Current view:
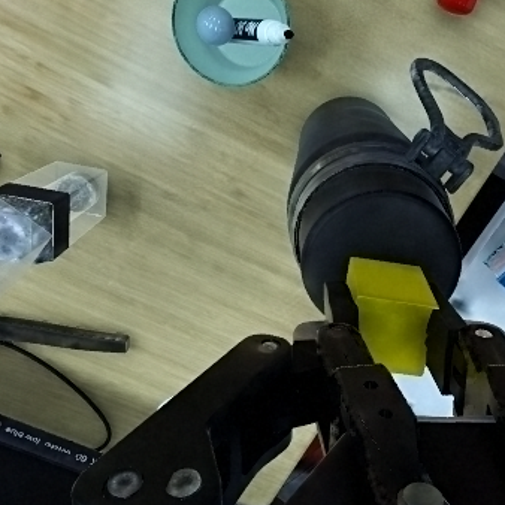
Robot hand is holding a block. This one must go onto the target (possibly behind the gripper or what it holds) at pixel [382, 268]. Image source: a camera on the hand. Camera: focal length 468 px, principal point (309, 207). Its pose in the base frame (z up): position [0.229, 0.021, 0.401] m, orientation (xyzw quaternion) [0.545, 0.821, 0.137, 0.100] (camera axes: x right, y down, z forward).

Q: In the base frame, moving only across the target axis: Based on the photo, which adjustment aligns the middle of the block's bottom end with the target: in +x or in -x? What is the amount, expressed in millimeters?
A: -x, 5.4 mm
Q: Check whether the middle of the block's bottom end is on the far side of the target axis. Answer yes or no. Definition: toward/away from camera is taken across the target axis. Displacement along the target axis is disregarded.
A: Yes
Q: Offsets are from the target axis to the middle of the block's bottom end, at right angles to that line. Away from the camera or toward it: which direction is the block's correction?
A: Toward the camera.
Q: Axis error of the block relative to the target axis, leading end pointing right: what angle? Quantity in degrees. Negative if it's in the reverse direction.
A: 0
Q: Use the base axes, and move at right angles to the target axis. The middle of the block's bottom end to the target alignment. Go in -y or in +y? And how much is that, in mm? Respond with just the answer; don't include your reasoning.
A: +y, 0.1 mm
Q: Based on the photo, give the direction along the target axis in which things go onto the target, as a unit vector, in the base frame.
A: [0.00, 0.00, -1.00]
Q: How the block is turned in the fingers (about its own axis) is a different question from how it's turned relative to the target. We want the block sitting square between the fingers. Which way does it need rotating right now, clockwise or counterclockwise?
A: It needs rotating counterclockwise, by 6°.
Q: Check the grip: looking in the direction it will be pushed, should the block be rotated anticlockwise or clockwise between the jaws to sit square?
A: It should be rotated anticlockwise between the jaws.
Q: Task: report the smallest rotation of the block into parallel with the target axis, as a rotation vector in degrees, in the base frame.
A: [0, 0, 0]
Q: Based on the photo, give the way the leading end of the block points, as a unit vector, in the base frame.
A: [0.00, 0.00, -1.00]
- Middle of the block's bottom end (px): (379, 292)
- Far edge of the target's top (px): (399, 333)
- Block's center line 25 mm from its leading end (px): (388, 331)
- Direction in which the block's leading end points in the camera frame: [0.02, -0.34, 0.94]
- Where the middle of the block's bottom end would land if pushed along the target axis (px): (376, 279)
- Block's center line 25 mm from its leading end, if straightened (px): (388, 331)
